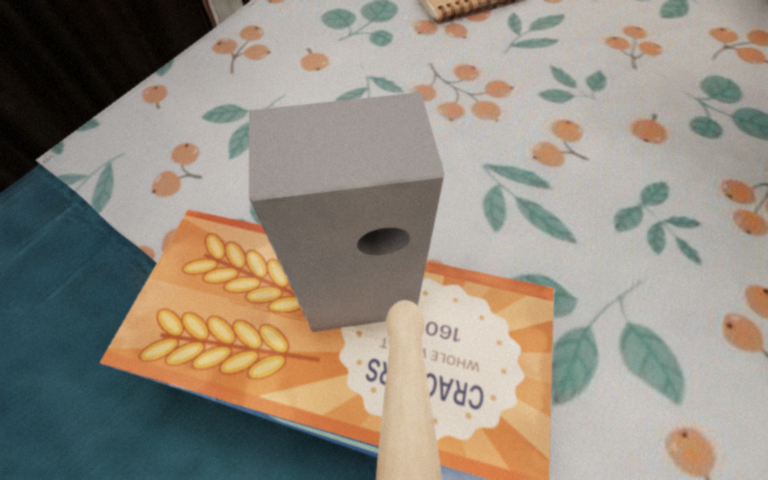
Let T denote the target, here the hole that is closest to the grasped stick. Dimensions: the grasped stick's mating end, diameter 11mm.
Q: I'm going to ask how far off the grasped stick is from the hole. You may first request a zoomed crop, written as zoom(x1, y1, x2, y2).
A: zoom(190, 140, 500, 450)
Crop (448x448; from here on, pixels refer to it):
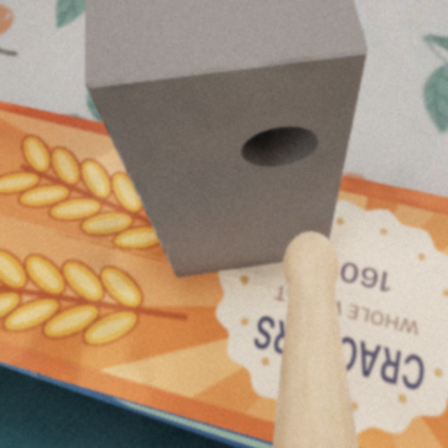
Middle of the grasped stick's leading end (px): (310, 236)
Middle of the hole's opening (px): (280, 147)
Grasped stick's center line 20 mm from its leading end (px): (312, 325)
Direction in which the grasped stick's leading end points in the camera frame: [0.02, -0.70, 0.71]
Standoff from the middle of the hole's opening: 19 mm
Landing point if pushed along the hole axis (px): (295, 157)
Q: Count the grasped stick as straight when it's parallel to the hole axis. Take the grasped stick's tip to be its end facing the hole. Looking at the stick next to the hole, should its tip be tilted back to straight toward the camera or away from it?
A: Its tip should be tilted back toward the camera.
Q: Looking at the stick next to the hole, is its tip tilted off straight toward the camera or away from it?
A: Its tip is tilted off away from the camera.
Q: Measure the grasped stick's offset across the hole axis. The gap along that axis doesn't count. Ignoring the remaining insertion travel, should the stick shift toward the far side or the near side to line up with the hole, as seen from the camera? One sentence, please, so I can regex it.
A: It should shift toward the near side.
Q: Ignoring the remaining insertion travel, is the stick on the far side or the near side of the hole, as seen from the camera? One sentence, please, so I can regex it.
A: It is on the far side.
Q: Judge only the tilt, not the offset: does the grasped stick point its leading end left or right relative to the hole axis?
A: Right
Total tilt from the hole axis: 18.3°
